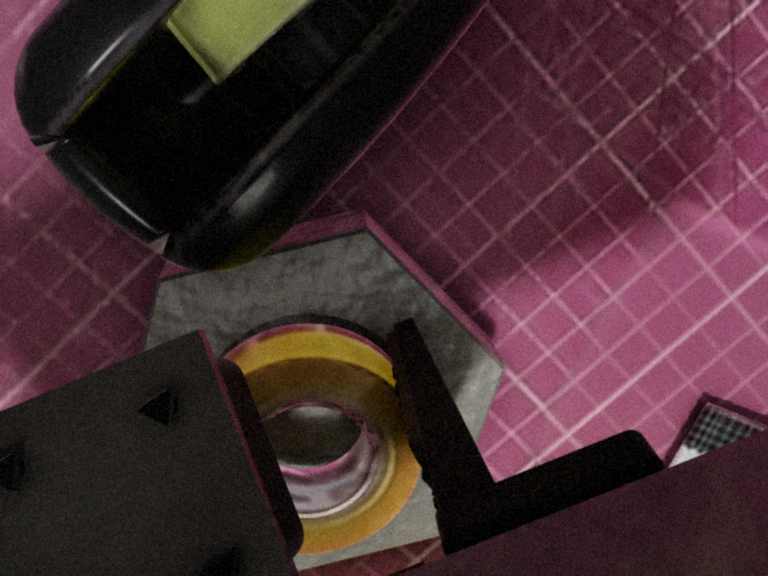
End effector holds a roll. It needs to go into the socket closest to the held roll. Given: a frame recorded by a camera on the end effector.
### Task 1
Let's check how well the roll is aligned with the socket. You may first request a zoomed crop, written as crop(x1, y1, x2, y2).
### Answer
crop(100, 106, 570, 576)
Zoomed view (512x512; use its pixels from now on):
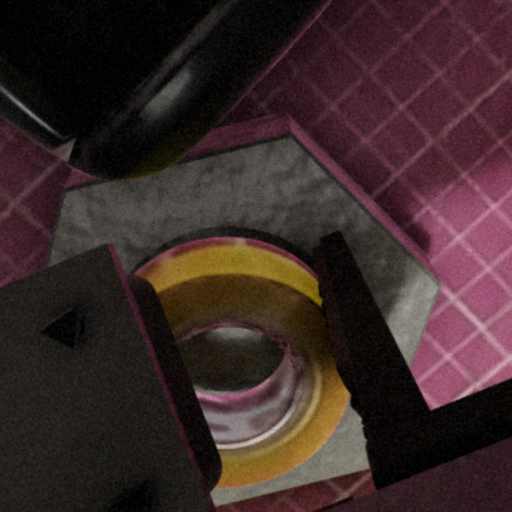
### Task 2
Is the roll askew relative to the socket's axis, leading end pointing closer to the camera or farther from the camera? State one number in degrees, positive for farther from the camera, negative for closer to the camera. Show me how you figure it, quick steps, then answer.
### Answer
Leading end at [223, 341]
10 mm back along its center line: [226, 369]
If it were straight, that would be at [223, 366]
The difference has a component of 3.6 px farther from the camera
At about 4.85 px/mm, that's 3.6 / 4.85 = 0.7 mm
Its back end leans asin(0.7 / 10) = 4° that way, so its leading end points closer to the camera
So: -4
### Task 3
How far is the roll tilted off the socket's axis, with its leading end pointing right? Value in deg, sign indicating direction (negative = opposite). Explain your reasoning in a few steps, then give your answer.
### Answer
Leading end at [223, 341]
10 mm back along its center line: [226, 369]
If it were straight, that would be at [223, 366]
The difference has a component of 2.0 px right
At about 5.47 px/mm, that's 2.0 / 5.47 = 0.4 mm
Its back end leans asin(0.4 / 10) = 2° that way, so its leading end points left
So: -2
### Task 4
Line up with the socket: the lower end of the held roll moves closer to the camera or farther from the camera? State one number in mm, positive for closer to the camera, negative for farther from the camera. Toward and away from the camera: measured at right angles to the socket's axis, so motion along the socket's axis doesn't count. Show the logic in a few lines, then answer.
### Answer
Leading end at [223, 341], socket at [228, 338]
Gap along the axis ≈ 5.3 mm
Pushed straight in, it lands at [223, 328]
Its miss has a component of 9.5 px closer to the camera
Scale that way ≈ 4.54 px/mm
Offset = 9.5 / 4.54 = 2.1 mm
So: -2.1
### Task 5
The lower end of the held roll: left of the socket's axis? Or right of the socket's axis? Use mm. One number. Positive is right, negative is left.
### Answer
-0.9
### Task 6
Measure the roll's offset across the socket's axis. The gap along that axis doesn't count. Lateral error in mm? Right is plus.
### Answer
-0.9 mm
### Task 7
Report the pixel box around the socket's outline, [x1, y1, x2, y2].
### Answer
[107, 226, 346, 441]
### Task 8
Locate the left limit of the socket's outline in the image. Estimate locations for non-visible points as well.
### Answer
[107, 341]
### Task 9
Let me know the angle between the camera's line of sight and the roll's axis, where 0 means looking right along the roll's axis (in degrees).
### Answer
31
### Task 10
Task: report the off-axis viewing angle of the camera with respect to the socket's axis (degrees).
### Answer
27
